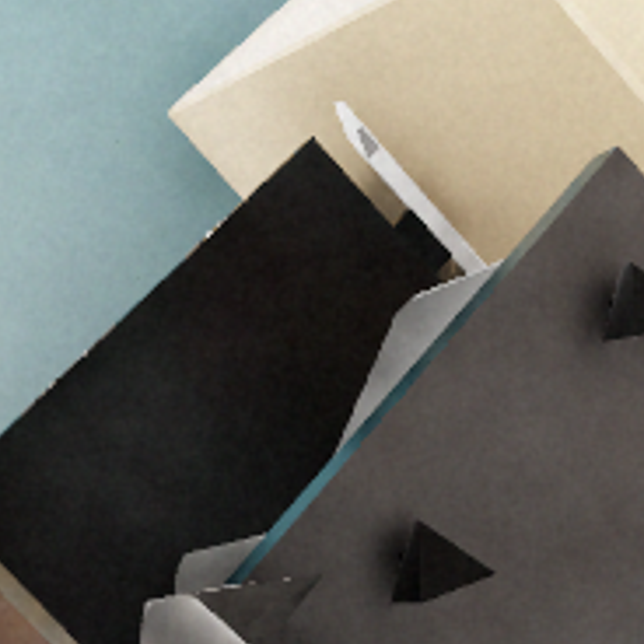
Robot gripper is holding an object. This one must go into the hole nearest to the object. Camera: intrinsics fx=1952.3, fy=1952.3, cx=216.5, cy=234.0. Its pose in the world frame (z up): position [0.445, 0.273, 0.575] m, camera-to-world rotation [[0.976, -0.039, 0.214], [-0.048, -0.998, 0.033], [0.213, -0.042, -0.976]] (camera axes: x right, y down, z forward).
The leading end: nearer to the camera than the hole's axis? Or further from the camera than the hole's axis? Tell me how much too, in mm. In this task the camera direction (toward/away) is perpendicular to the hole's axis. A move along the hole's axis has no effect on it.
1.6 mm nearer
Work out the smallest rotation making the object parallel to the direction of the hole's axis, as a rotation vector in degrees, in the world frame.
[3, -3, 0]
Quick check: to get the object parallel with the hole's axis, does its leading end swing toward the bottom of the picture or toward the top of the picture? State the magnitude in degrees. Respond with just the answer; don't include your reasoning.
1° down
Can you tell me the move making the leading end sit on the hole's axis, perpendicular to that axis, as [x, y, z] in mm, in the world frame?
[2.3, -2.7, -0.9]
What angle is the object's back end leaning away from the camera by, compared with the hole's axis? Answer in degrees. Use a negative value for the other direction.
-4
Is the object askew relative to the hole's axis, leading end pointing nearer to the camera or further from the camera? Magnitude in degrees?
4° further
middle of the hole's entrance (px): (460, 251)
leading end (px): (429, 232)
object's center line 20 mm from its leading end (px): (280, 380)
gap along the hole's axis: 1.3 mm
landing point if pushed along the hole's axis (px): (438, 223)
